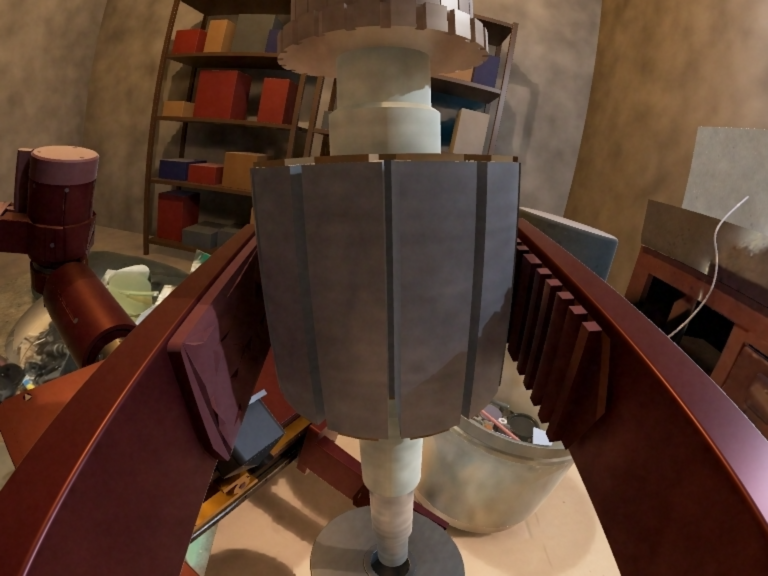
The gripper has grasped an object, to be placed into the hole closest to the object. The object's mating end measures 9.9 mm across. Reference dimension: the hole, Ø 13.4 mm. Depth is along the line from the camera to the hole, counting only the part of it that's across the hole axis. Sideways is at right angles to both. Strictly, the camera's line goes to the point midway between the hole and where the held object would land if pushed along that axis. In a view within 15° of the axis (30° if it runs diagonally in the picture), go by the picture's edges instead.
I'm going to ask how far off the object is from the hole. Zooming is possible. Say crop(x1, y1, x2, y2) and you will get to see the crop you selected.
crop(330, 476, 430, 576)
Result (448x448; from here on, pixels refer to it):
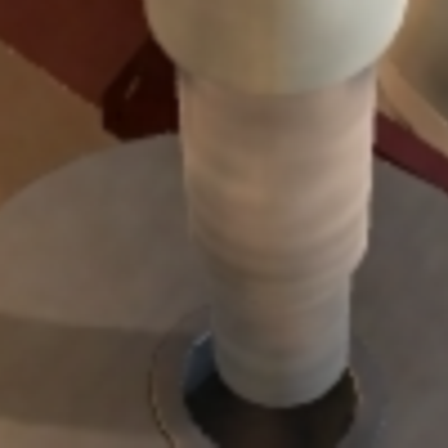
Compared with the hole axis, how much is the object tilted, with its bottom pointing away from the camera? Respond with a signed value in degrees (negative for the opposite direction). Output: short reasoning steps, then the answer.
Bottom at (280, 358)
30 mm back along its center line: (277, 142)
If it were straight, that would be at (376, 144)
The difference has a component of 27.5 px towards the camera
At about 11.87 px/mm, that's 27.5 / 11.87 = 2.3 mm
Its rear end leans asin(2.3 / 30) = 4° that way, so its bottom points away from the camera
Answer: 4
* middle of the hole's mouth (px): (270, 390)
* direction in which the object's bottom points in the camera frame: [0.02, 0.94, 0.35]
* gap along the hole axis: 5.7 mm
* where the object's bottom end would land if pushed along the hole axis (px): (266, 390)
